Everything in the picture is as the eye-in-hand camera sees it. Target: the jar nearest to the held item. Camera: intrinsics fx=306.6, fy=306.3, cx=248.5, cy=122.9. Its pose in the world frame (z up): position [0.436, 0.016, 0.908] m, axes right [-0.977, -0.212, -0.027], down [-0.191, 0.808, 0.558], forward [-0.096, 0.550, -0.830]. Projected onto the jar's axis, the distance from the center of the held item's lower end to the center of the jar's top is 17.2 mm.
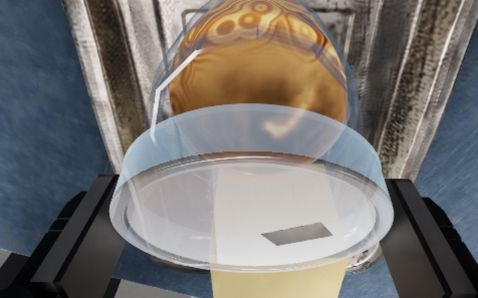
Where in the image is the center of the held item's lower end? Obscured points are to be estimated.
[251, 190]
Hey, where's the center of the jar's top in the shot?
[253, 138]
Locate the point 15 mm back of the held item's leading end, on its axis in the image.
[250, 234]
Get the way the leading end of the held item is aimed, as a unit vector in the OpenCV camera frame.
[0.01, -0.75, 0.66]
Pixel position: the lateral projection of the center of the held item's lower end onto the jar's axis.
[252, 170]
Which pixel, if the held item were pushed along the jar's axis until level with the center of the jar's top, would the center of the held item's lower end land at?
[252, 157]
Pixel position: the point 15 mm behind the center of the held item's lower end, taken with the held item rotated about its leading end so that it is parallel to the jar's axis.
[250, 227]
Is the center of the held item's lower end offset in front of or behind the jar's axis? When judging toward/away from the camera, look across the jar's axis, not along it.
Behind
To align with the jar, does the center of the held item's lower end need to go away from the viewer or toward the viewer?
Toward
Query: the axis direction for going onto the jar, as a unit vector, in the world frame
[0.00, 0.00, -1.00]
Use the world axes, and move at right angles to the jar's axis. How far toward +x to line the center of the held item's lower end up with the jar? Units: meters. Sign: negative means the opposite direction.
0.0015
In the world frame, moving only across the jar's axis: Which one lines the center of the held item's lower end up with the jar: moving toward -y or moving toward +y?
-y
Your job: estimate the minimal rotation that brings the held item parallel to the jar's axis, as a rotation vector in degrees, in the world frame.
[15, 4, 0]
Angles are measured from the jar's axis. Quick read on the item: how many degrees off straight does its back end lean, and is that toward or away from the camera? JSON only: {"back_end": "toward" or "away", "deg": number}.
{"back_end": "away", "deg": 15}
